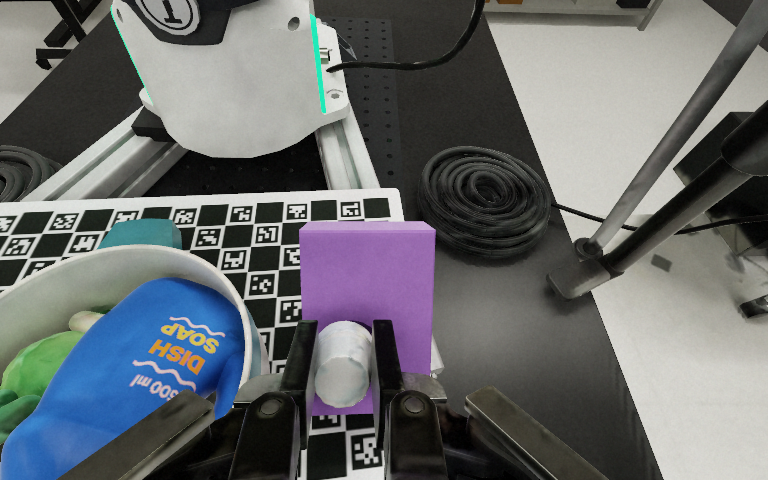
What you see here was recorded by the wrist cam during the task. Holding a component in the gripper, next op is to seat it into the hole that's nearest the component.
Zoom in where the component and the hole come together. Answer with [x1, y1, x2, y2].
[250, 280, 400, 430]
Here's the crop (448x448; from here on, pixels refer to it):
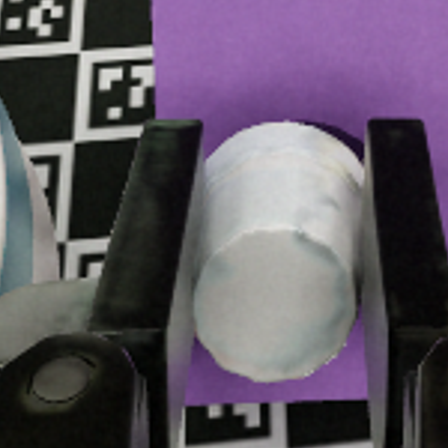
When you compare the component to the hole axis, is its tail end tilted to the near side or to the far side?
near side
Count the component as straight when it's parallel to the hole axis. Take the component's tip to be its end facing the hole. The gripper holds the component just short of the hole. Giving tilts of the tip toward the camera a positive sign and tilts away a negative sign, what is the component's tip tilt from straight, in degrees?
-3°
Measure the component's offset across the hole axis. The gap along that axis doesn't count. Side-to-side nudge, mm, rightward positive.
3 mm
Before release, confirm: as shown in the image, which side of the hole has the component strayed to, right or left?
Left
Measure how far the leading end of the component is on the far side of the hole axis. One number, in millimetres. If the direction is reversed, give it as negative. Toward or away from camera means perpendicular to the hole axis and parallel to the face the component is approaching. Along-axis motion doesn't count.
-4
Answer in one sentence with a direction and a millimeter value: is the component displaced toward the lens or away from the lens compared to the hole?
It is displaced 4 mm toward the lens.
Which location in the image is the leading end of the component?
(281, 209)
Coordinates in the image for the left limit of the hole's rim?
(202, 207)
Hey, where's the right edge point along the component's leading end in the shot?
(375, 213)
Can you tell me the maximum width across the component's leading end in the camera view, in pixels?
186
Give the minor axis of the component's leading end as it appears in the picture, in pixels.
176
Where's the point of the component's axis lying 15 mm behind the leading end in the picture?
(277, 265)
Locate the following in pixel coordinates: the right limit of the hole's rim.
(396, 215)
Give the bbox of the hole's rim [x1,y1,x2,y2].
[205, 121, 395, 299]
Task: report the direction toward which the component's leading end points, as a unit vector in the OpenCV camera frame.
[-0.08, -0.14, 0.99]
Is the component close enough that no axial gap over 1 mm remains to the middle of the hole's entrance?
no
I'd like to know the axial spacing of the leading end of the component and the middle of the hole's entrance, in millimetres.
8
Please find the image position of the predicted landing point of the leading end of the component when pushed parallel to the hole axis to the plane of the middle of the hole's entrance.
(284, 182)
